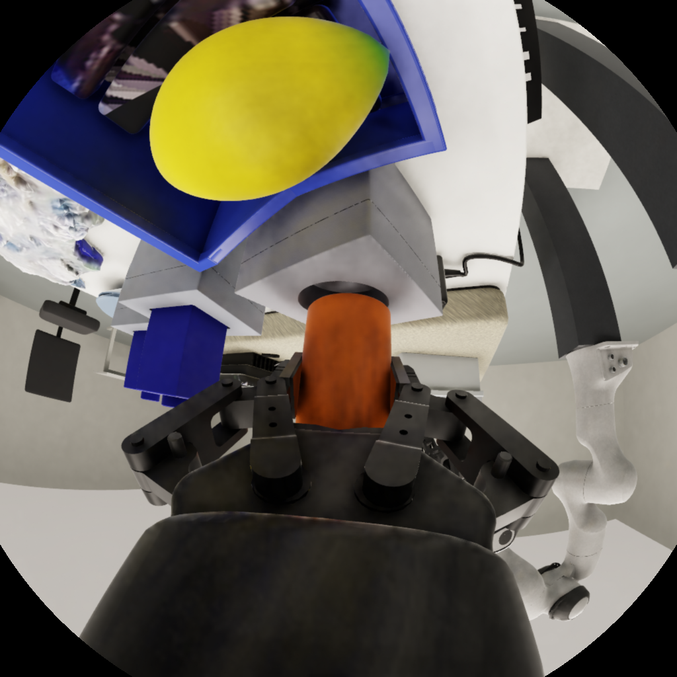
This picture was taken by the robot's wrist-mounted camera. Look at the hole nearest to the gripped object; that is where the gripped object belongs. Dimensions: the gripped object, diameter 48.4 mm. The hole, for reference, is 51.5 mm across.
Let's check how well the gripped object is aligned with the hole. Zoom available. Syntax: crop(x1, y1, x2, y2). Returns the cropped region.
crop(230, 270, 440, 480)
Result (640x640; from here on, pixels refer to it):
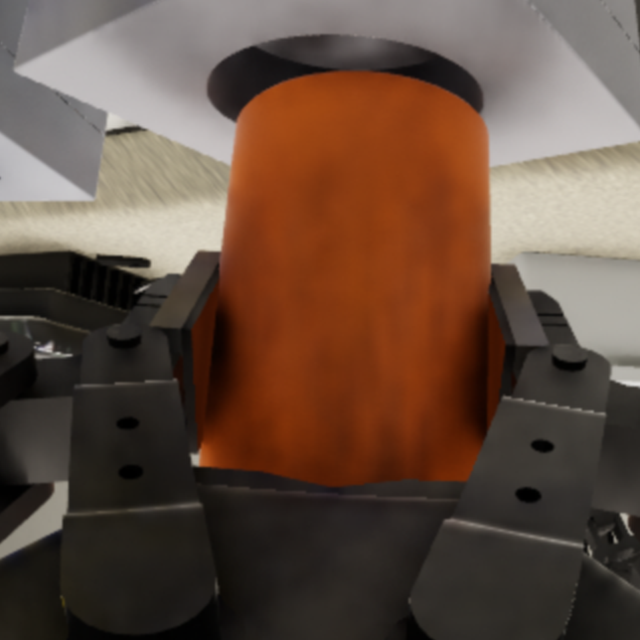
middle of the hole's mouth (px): (344, 101)
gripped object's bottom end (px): (362, 137)
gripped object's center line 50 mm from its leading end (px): (348, 397)
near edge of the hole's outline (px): (346, 35)
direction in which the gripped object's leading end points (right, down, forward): [0.06, -0.92, 0.39]
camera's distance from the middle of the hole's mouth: 15.9 cm
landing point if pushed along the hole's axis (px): (363, 109)
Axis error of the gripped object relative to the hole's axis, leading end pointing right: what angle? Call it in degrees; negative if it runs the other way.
0
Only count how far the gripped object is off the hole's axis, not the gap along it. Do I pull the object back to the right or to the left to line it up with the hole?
left
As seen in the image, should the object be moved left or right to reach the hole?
Left
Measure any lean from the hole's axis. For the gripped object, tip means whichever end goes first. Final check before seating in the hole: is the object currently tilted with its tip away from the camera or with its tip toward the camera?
It is tilted with its tip 6° away from the camera.
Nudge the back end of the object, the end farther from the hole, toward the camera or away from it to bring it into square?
Away from it
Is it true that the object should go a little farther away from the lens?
No
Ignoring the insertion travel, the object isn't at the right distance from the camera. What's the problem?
It's too far from the camera.
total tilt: 6°
